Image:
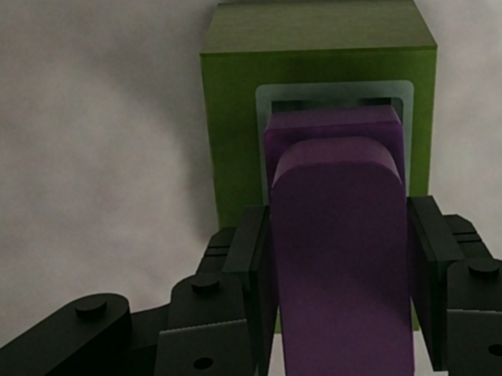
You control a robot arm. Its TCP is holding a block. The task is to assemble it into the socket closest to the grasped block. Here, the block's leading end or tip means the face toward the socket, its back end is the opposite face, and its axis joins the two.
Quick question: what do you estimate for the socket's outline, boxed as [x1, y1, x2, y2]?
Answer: [265, 96, 403, 301]
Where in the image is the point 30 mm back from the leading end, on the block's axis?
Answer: (342, 283)
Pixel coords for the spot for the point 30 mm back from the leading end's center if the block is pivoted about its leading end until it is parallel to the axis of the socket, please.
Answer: (347, 314)
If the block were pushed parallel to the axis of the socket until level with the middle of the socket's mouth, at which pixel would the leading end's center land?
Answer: (337, 201)
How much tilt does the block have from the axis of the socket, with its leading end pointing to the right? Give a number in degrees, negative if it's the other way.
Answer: 1
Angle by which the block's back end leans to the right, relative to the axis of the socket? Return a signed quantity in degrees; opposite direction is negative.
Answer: -1
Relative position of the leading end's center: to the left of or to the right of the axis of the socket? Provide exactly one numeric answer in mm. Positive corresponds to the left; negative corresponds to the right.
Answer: -1
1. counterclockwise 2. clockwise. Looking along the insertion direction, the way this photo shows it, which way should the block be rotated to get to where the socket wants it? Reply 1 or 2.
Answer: 2
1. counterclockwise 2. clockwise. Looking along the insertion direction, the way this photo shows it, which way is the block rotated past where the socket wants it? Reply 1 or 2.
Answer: 1
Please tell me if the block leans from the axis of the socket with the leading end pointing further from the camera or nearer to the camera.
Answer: further
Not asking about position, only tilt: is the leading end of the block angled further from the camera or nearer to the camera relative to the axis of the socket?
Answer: further
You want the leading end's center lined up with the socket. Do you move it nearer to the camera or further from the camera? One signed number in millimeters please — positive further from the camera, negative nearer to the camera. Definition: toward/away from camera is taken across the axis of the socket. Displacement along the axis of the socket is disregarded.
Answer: 2
